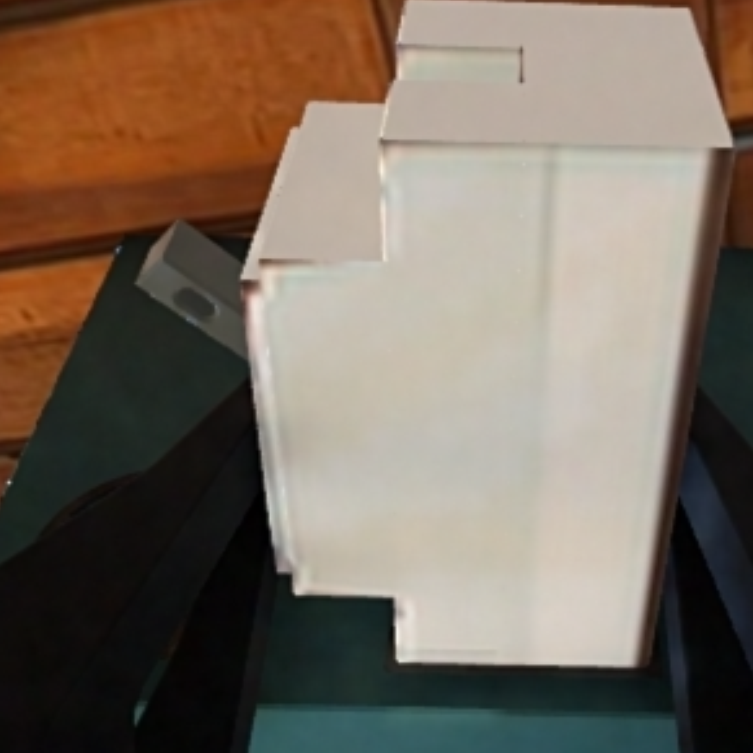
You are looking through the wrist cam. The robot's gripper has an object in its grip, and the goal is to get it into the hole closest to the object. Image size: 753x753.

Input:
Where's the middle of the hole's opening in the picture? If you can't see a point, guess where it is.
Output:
[523, 564]
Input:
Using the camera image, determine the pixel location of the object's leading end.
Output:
[522, 569]
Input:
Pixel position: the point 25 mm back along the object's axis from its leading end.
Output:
[528, 444]
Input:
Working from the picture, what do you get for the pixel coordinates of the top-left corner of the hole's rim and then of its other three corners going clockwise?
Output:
[416, 476], [632, 481], [650, 667], [397, 662]
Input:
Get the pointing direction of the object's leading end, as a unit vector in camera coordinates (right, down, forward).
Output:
[-0.02, 0.78, 0.63]
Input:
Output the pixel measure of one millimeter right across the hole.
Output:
6.9
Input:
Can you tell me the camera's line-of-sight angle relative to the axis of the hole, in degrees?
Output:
41
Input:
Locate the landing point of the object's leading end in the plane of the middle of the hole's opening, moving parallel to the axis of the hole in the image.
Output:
[522, 578]
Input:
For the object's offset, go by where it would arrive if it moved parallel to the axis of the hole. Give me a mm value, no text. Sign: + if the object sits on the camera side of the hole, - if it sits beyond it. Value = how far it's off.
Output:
2.5
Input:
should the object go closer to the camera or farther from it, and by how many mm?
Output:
farther from the camera, 2.5 mm
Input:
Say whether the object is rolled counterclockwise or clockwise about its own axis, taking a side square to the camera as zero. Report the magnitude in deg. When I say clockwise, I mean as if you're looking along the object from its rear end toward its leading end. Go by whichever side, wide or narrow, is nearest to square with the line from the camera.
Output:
2 deg counterclockwise
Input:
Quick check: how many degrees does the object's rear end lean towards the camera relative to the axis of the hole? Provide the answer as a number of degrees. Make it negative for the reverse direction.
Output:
1
